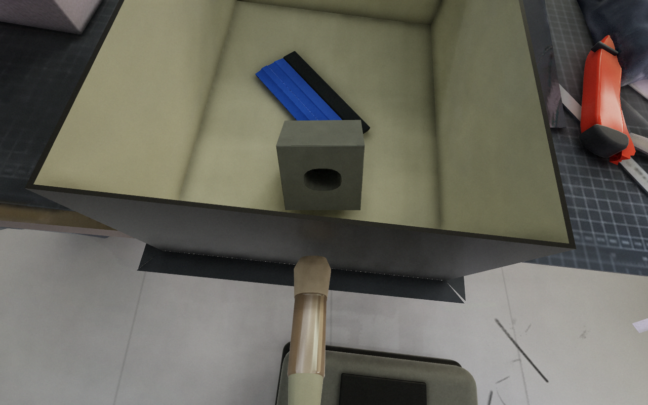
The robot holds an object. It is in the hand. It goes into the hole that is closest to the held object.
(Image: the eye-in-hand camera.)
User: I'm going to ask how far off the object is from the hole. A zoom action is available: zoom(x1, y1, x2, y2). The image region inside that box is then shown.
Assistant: zoom(220, 75, 550, 405)
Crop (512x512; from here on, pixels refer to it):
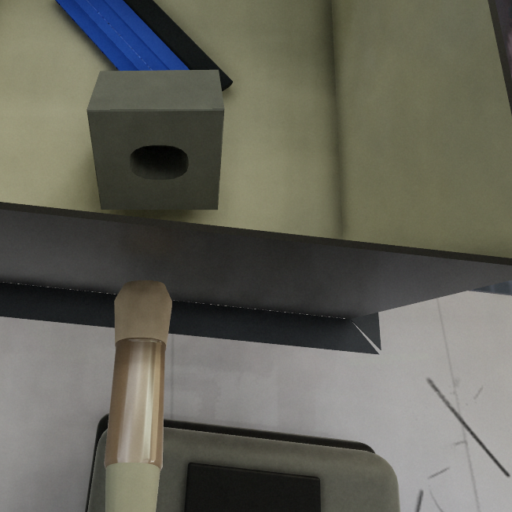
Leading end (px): [144, 286]
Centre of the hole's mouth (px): [158, 163]
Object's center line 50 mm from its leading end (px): [132, 475]
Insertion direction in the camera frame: [0.04, -0.63, 0.78]

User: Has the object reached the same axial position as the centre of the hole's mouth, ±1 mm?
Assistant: No
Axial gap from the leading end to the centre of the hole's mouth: 5.40 cm
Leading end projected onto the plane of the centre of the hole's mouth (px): [153, 176]
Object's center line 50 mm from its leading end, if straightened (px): [128, 477]

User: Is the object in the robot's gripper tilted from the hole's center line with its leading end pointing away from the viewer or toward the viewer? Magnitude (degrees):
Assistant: Away, 1 deg

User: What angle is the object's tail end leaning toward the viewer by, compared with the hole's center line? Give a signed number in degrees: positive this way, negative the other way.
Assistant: 1

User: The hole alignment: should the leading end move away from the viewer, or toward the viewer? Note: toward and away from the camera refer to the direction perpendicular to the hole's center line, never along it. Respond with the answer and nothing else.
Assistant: Toward

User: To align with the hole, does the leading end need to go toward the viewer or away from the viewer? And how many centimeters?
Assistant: Toward, 0.64 cm

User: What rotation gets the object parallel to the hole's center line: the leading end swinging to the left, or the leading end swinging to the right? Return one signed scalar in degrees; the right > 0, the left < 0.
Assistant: 1

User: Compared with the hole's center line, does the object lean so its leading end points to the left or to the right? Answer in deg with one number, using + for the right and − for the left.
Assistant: -1
